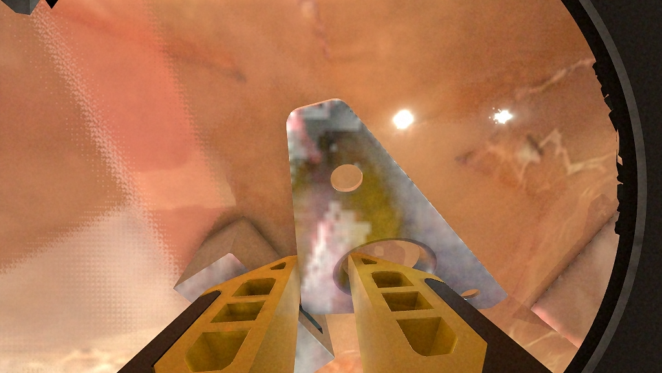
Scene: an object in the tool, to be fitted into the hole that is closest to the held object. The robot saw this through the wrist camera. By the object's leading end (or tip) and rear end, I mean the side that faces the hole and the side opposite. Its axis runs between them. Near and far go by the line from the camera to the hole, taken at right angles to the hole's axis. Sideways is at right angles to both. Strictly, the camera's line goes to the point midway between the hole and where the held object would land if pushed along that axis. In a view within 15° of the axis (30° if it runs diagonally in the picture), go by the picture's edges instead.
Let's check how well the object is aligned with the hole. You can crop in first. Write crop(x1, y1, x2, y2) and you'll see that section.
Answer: crop(210, 83, 500, 373)
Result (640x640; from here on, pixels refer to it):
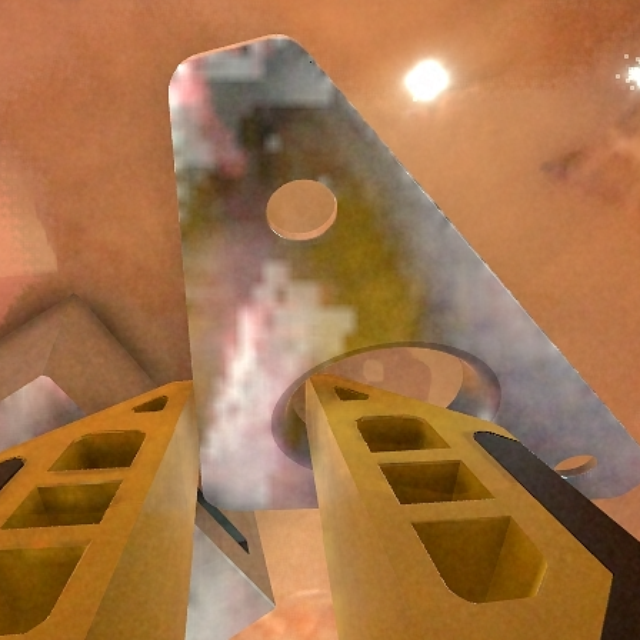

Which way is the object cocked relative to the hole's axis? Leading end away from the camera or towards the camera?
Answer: Away

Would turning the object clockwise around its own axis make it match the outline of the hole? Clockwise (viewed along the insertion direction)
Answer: Yes

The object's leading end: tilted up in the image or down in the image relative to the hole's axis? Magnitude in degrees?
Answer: Up, 4°

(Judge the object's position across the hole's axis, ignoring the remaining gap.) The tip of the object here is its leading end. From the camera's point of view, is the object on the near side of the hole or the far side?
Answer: The near side.

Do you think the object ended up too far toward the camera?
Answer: Yes
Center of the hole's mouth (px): [211, 508]
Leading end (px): [215, 503]
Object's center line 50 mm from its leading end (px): [394, 410]
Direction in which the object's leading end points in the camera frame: [-0.73, 0.58, 0.36]
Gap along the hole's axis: 3.3 mm
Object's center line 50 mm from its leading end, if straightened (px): [394, 385]
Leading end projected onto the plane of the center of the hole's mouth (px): [203, 510]
